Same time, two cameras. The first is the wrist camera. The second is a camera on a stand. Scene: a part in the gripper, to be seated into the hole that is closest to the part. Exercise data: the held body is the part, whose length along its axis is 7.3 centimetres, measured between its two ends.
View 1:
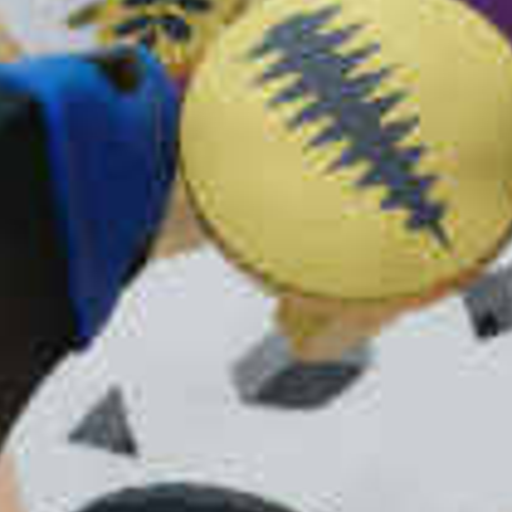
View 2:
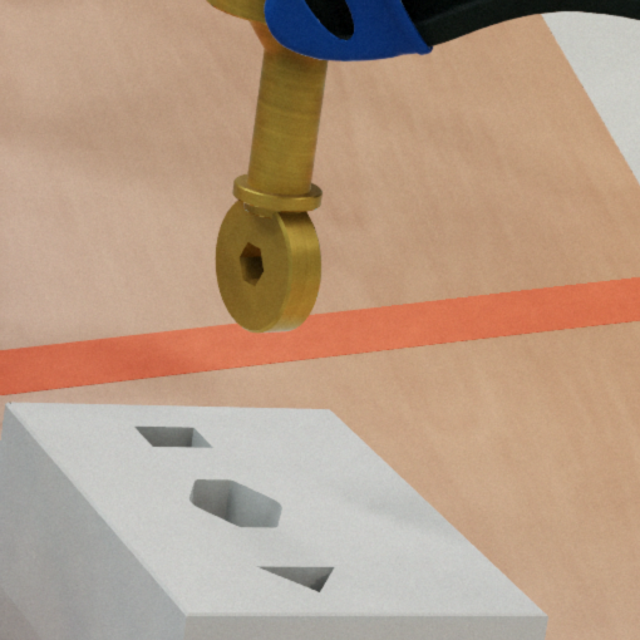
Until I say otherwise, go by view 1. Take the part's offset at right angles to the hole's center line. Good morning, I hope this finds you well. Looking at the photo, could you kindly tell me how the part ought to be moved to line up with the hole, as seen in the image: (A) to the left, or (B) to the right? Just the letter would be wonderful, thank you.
A

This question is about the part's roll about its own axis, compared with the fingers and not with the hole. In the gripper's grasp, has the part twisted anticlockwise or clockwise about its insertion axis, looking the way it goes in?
Anticlockwise

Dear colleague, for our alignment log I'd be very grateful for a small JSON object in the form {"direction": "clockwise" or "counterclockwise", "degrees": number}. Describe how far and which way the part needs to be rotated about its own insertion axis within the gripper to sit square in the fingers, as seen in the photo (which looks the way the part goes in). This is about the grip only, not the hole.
{"direction": "clockwise", "degrees": 33.4}

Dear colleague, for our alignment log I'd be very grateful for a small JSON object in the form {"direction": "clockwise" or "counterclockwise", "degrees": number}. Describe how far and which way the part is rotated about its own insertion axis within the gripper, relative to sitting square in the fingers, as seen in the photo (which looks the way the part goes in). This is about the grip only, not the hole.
{"direction": "counterclockwise", "degrees": 33.4}
